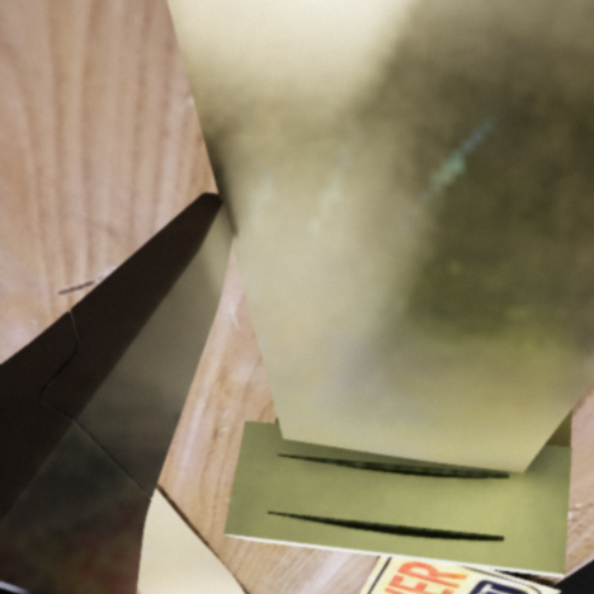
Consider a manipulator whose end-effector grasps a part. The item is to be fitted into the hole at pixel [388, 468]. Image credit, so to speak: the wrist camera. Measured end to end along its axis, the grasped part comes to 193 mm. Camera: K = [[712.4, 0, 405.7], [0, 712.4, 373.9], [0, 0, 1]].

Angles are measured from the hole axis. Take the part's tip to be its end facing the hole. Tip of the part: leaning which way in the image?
Left
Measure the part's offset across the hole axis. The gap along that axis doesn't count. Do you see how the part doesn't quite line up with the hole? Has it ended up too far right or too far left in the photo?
It's ended up too far right.
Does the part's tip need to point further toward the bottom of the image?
No
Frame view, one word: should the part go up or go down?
down
